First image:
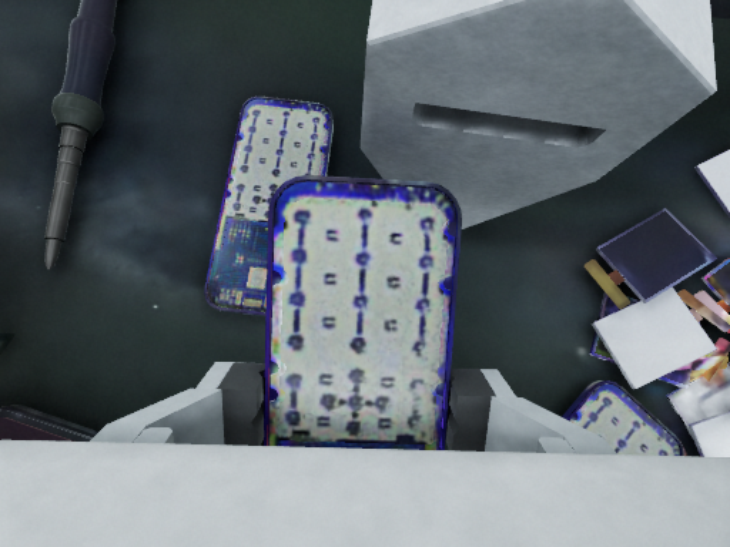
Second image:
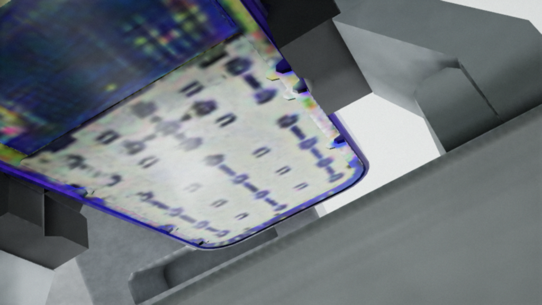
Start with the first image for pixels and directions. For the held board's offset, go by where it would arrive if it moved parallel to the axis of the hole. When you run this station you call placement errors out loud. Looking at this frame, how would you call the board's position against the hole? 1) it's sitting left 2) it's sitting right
1
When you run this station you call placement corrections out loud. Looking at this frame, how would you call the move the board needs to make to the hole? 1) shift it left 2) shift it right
2
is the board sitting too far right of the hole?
no
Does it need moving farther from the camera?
Yes.
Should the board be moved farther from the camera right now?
Yes
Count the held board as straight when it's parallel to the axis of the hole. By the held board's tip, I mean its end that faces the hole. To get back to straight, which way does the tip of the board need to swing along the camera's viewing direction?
Away from the camera
